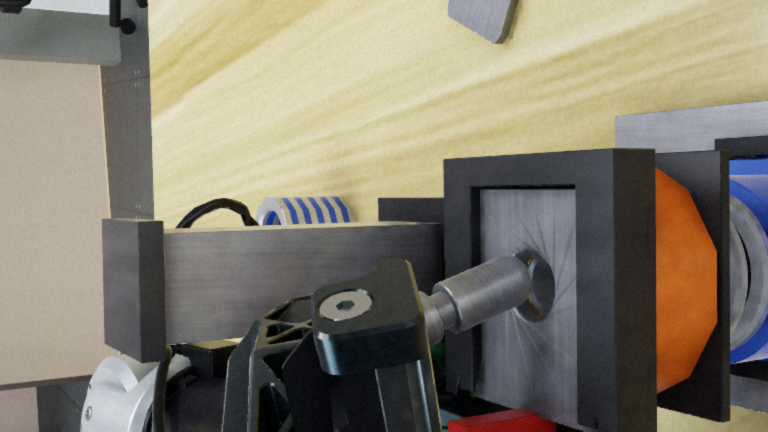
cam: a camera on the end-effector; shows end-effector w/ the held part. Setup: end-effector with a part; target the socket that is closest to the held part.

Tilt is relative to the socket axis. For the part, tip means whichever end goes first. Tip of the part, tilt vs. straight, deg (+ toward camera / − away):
9°
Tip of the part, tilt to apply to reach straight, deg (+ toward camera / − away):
-9°
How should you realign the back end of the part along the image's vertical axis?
Tilt it up
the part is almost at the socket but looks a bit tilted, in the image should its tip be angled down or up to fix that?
its tip should be angled down.
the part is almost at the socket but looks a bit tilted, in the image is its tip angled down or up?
its tip is angled up.
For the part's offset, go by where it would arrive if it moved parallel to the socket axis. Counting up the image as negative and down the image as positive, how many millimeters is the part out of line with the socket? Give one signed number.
-2.4 mm
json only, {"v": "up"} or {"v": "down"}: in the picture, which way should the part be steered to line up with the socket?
{"v": "down"}
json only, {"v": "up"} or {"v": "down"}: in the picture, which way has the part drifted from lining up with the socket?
{"v": "up"}
